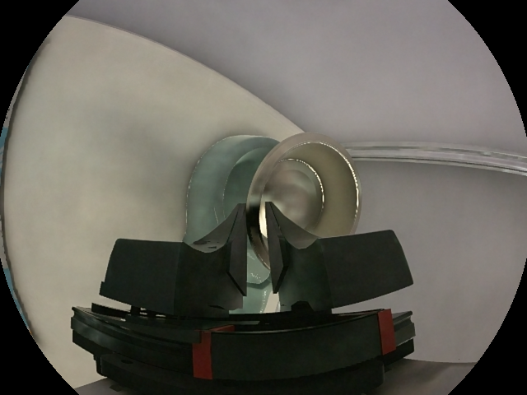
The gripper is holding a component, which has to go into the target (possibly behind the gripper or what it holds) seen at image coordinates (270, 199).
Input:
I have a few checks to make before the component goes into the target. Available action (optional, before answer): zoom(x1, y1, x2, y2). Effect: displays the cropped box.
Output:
zoom(180, 110, 350, 280)
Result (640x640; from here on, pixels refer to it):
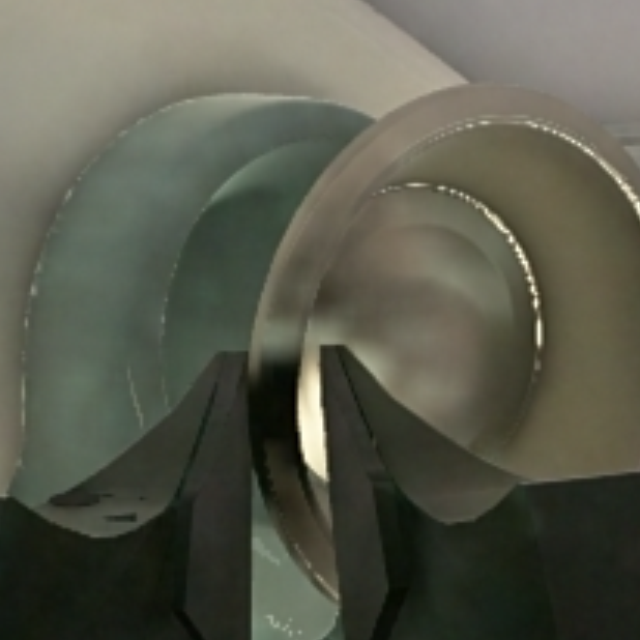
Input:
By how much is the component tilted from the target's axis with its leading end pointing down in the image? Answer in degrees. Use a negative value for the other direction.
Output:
-2
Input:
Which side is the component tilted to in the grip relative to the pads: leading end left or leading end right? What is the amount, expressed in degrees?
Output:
24° left
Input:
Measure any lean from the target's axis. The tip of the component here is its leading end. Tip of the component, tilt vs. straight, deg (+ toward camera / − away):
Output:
-15°
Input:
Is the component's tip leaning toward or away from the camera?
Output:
It's leaning away from the camera.
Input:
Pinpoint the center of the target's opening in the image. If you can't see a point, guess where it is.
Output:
[338, 337]
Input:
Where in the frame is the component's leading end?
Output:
[419, 350]
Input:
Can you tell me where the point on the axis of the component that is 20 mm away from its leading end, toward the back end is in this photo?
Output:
[463, 361]
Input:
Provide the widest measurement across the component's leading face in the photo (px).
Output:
334
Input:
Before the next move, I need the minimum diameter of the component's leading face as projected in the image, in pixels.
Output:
273
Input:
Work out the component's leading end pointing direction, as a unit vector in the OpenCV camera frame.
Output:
[-0.43, -0.11, 0.90]
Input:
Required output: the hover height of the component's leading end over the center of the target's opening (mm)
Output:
32.9
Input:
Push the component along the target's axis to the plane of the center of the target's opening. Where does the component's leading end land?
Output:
[340, 336]
